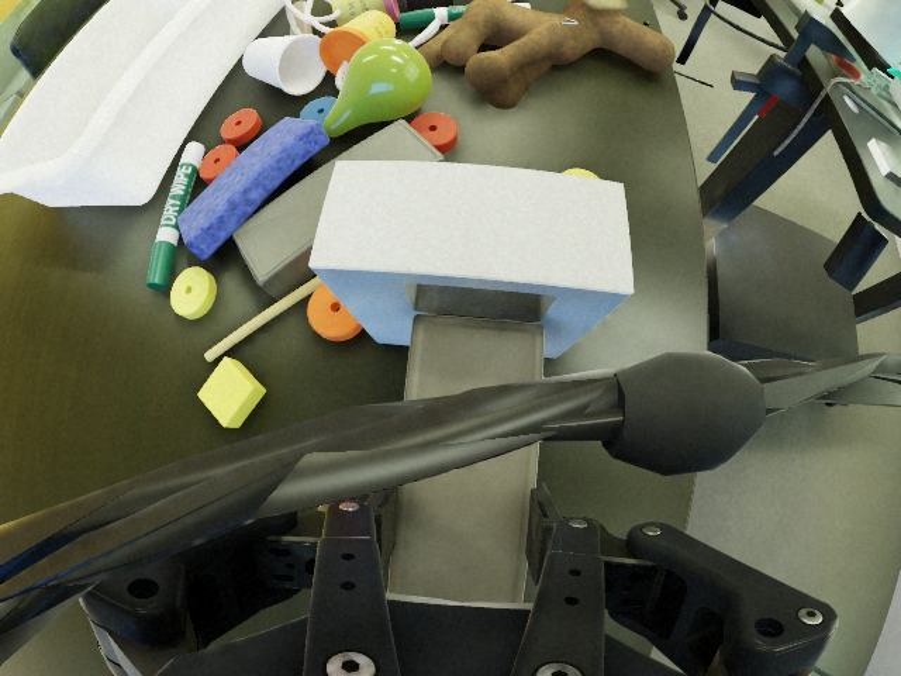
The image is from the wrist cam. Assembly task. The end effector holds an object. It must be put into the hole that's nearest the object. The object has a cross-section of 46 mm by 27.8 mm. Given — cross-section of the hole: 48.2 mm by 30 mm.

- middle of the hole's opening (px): (478, 304)
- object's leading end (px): (477, 327)
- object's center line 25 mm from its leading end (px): (472, 394)
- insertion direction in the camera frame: [0.10, -0.97, 0.23]
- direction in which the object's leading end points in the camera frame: [0.09, -0.97, 0.24]
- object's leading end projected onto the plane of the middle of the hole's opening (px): (478, 316)
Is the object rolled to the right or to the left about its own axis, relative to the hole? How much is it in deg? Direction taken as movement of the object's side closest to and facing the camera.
right, 1 deg
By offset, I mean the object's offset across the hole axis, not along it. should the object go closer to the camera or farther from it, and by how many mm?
closer to the camera, 15 mm
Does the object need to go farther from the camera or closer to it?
Closer to the camera, by 15 mm.
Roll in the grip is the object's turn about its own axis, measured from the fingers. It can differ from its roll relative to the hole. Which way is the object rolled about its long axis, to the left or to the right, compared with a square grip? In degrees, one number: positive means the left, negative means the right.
-2
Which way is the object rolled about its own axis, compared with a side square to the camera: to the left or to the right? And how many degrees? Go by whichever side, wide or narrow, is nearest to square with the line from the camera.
right, 3 deg
